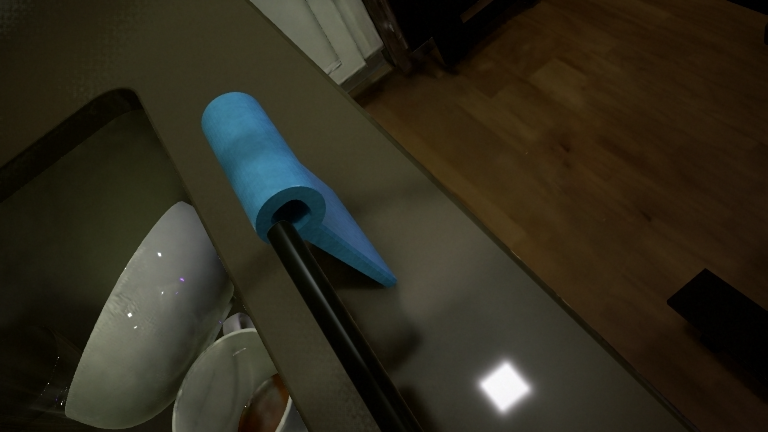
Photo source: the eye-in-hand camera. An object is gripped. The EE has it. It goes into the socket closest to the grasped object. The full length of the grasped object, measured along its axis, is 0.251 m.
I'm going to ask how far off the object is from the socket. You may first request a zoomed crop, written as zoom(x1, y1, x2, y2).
zoom(210, 160, 340, 290)
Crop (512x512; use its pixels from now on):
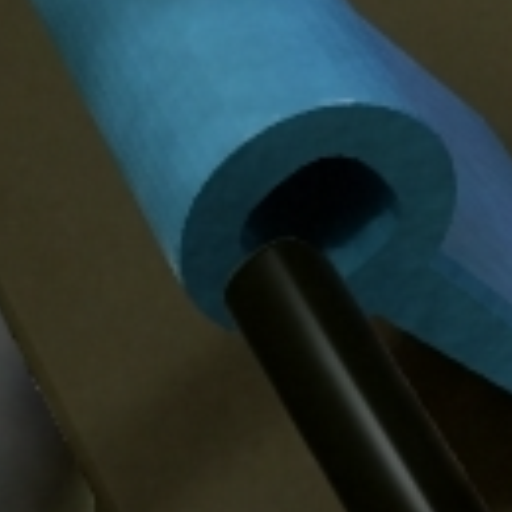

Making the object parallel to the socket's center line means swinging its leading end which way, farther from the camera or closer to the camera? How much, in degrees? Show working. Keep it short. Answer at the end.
If it were straight, the object would be seen about 44° from end-on
It's seen about 50° from end-on
Its back end leans 50 - 44 = 6° farther from the camera, so its leading end points closer to the camera
Answer: farther, 6 degrees

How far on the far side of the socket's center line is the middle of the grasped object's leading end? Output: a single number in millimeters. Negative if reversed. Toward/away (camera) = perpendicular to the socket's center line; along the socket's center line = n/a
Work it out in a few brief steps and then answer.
Leading end at [271, 272], socket at [321, 225]
Gap along the axis ≈ 8.7 mm
Pushed straight in, it lands at [231, 203]
Its miss has a component of 64.2 px closer to the camera
Scale that way ≈ 9.8 px/mm
Offset = 64.2 / 9.8 = 6.6 mm
Answer: -6.6
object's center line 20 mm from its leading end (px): [389, 466]
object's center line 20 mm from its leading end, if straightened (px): [374, 452]
